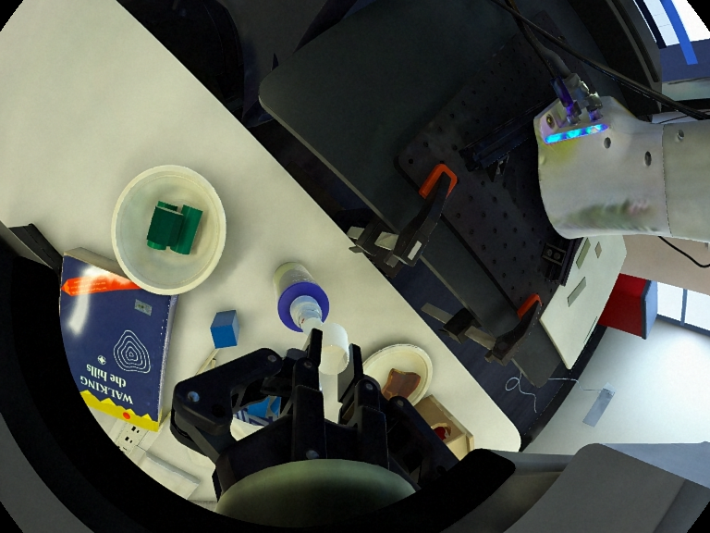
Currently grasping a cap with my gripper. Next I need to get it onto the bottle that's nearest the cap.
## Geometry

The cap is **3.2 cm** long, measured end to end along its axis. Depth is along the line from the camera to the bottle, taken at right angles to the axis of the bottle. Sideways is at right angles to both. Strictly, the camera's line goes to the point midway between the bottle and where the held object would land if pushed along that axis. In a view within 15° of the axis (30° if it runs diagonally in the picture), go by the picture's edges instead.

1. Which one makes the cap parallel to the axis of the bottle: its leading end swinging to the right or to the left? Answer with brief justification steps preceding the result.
Leading end at [330, 338]
30 mm back along its center line: [331, 359]
If it were straight, that would be at [340, 357]
The difference has a component of 8.9 px to the left
At about 1.64 px/mm, that's 8.9 / 1.64 = 5.4 mm
Its rear end leans asin(5.4 / 30) = 10° that way, so its leading end points to the right
=> Left

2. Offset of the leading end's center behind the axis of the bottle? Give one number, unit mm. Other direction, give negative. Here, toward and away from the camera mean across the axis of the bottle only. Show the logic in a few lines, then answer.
Leading end at [330, 338], bottle at [313, 327]
Gap along the axis ≈ 32.7 mm
Pushed straight on, it lands at [321, 322]
Its miss has a component of 0.9 px toward the viewer
Scale that way ≈ 1.14 px/mm
Offset = 0.9 / 1.14 = 0.8 mm
=> -0.8

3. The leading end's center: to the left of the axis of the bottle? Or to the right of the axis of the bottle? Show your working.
Leading end at [330, 338], bottle at [313, 327]
Gap along the axis ≈ 32.7 mm
Pushed straight on, it lands at [321, 322]
Its miss has a component of 9.4 px to the right
Scale that way ≈ 1.24 px/mm
Offset = 9.4 / 1.24 = 7.6 mm
=> Right
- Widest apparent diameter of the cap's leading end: 35 px
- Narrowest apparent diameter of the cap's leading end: 31 px
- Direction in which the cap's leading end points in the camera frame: [-0.11, -0.19, 0.97]
